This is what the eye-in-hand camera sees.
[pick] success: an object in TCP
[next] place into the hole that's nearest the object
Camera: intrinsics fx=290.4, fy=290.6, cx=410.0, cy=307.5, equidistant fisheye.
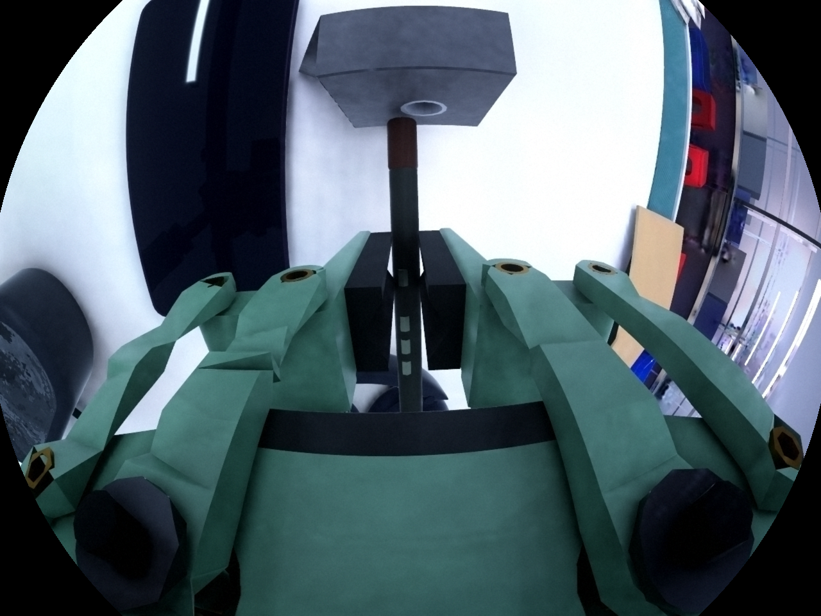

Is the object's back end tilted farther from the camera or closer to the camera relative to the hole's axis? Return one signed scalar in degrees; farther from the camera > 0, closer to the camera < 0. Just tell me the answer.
-1.1
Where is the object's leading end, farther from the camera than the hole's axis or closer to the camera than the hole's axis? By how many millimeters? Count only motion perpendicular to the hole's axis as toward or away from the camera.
farther, 5.8 mm
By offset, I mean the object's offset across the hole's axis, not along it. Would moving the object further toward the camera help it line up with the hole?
Yes
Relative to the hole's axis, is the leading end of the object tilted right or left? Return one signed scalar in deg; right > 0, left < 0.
-0.8
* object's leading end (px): [401, 120]
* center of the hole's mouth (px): [423, 108]
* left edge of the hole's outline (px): [404, 108]
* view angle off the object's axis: 70.0°
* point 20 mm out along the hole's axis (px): [424, 160]
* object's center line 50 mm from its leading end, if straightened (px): [404, 249]
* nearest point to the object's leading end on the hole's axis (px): [423, 115]
